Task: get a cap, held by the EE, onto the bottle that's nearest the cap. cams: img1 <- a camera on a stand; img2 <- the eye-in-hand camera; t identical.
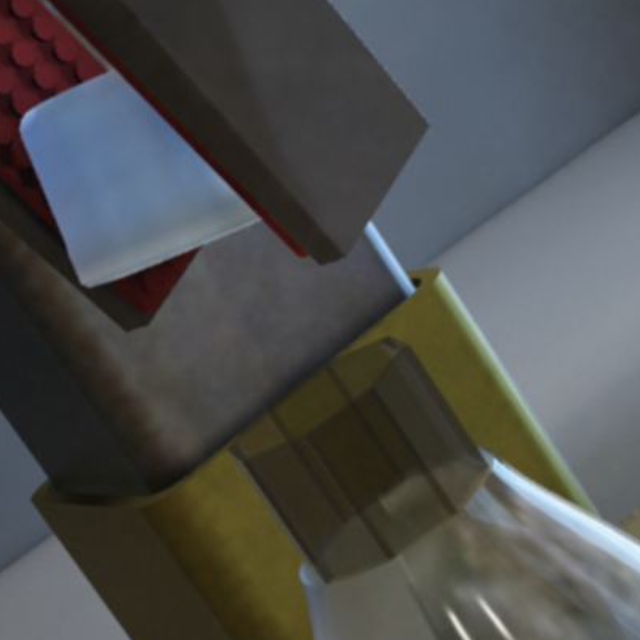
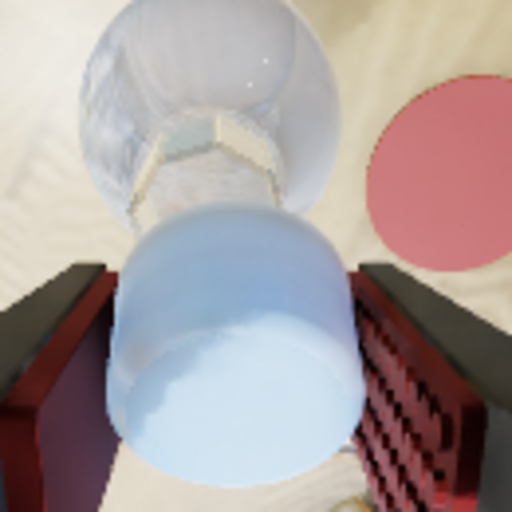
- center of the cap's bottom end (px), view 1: (205, 240)
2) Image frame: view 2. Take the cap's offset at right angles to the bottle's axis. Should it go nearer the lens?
Yes
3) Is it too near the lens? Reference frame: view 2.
No
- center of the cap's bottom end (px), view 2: (233, 296)
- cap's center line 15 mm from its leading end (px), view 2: (235, 372)
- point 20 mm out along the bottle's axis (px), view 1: (227, 263)
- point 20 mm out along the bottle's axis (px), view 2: (206, 274)
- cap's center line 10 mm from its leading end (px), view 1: (173, 164)
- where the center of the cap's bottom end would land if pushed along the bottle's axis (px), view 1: (308, 394)
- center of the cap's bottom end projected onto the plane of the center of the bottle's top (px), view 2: (231, 234)
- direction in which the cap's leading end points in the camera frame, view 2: [-0.02, -0.73, 0.68]
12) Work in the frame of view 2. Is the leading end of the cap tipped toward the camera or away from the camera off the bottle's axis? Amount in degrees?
13° toward
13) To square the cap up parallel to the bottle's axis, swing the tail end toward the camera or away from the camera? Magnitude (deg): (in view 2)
13° toward
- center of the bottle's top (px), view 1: (317, 397)
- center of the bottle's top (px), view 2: (208, 223)
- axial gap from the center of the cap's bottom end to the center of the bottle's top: 23.1 mm
